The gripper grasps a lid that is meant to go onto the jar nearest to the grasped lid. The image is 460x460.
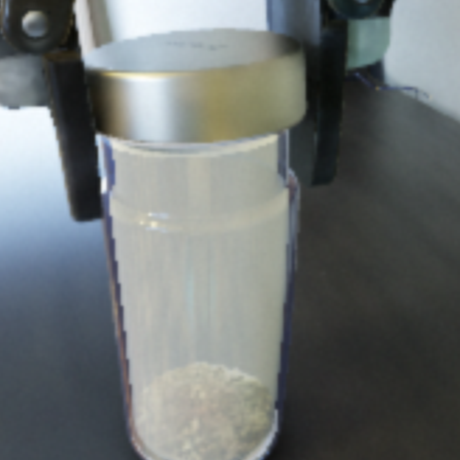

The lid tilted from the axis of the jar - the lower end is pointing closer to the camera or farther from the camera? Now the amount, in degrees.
closer, 1°
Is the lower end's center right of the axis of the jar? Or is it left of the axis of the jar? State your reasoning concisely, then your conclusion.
Lower end at (197, 111), jar at (197, 176)
Gap along the axis ≈ 14.7 mm
Pushed straight on, it lands at (202, 177)
Its miss has a component of 4.6 px right
Scale that way ≈ 4.62 px/mm
Offset = 4.6 / 4.62 = 1.0 mm
Answer: right
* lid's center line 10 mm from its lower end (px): (192, 64)
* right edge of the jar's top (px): (294, 172)
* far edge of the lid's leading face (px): (194, 85)
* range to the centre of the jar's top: 13.5 cm
